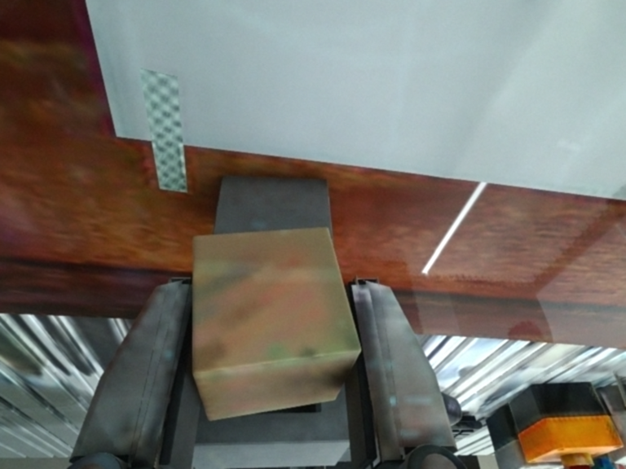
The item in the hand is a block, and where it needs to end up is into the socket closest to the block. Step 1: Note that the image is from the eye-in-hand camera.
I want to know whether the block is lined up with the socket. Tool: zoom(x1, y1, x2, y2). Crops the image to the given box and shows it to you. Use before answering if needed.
zoom(70, 149, 390, 469)
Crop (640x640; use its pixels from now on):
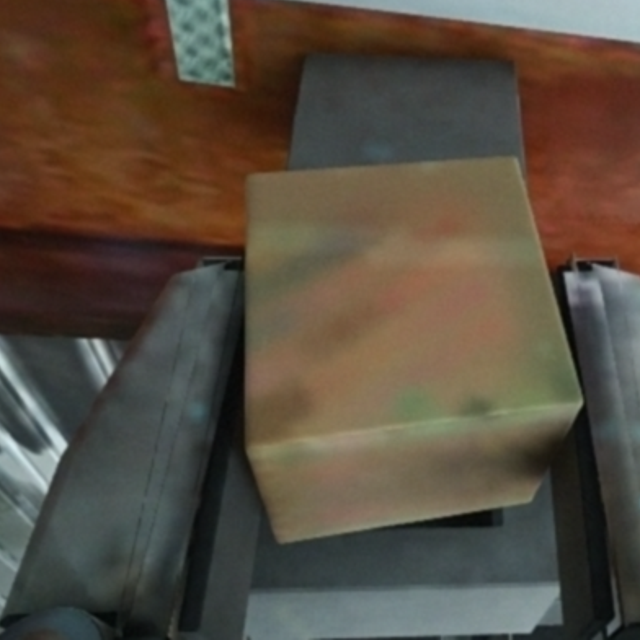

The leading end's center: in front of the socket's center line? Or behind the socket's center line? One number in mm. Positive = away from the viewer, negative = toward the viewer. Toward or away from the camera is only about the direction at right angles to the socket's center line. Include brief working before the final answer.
Leading end at (394, 401), socket at (399, 422)
Gap along the axis ≈ 27.0 mm
Pushed straight in, it lands at (394, 473)
Its miss has a component of 50.7 px toward the viewer
Scale that way ≈ 6.31 px/mm
Offset = 50.7 / 6.31 = 8.0 mm
Answer: -8.0

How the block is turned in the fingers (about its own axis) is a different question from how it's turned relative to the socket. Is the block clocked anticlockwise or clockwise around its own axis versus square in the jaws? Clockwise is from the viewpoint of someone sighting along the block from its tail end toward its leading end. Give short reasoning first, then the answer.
Across its leading end, its midline runs from (273, 417) to (507, 386)
Square in the fingers, that would run from (274, 399) to (509, 402)
So it's rolled about 9° anticlockwise
Answer: Anticlockwise

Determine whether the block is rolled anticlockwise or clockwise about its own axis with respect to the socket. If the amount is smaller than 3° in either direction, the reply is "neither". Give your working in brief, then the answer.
Across its leading end, its midline runs from (273, 417) to (507, 386)
Matched to the socket, that would run from (274, 400) to (509, 402)
So it's rolled about 9° anticlockwise
Answer: Anticlockwise

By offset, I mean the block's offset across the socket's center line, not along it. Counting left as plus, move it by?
-0.8 mm

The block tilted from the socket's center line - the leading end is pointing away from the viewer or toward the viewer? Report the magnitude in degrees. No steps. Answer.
Away, 1°

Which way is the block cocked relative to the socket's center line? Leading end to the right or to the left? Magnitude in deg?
Left, 2°

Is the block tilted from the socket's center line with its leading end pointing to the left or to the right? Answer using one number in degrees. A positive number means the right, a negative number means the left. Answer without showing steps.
-2

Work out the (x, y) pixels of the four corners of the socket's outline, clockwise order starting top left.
(309, 332), (494, 333), (503, 526), (285, 530)

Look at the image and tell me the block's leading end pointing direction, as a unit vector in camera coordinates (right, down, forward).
[-0.12, 0.63, 0.77]

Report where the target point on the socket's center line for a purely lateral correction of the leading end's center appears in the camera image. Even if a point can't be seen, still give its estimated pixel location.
(400, 343)

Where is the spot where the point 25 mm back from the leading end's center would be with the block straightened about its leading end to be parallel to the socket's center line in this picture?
(393, 301)
